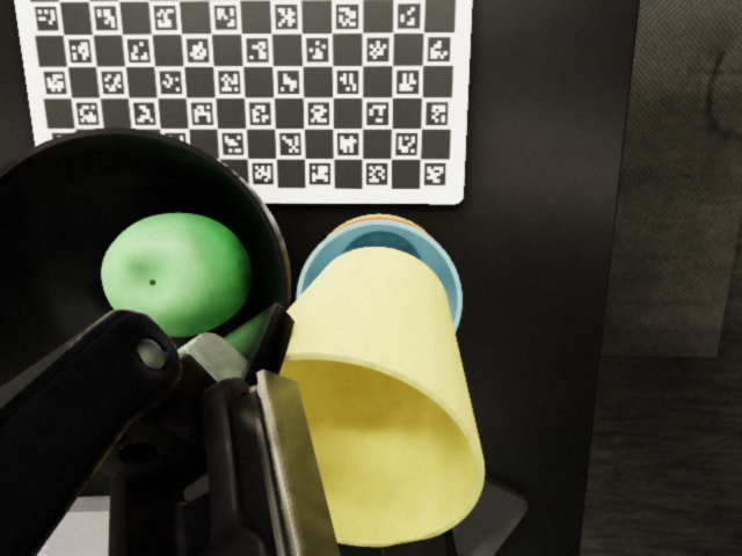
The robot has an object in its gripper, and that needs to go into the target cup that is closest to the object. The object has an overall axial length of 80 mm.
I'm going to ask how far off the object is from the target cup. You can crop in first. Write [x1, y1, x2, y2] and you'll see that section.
[200, 60, 660, 520]
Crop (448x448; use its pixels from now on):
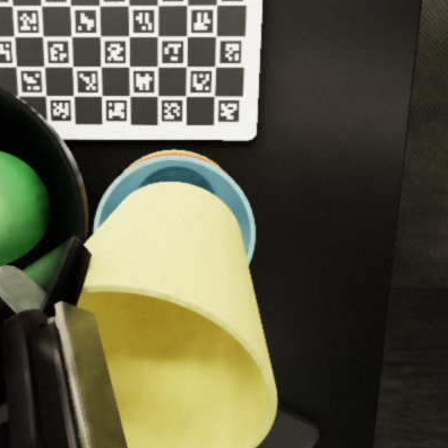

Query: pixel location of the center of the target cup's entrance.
(173, 236)

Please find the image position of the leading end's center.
(175, 238)

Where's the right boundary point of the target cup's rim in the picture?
(250, 237)

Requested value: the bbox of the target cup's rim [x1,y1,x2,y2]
[98, 161, 250, 307]

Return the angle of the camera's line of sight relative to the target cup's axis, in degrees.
15 degrees

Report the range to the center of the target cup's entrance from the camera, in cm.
20.5 cm

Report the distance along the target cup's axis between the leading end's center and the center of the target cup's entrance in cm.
Unclear from nearly end-on: probably 1.20 to 3.40 cm. A look from the side would settle it.

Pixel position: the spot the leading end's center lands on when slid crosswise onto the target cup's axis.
(173, 245)

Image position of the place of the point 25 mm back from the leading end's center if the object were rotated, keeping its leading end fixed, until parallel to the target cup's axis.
(175, 255)

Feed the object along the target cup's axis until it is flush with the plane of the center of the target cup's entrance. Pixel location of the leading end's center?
(175, 230)

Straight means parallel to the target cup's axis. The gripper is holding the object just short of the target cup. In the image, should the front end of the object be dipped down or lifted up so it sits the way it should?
down

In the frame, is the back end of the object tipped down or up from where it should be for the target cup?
down

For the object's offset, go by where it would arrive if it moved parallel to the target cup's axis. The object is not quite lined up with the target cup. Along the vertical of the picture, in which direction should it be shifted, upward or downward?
Downward

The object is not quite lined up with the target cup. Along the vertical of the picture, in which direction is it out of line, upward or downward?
Upward

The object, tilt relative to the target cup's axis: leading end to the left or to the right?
Right

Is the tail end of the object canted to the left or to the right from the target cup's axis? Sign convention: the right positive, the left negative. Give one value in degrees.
-8
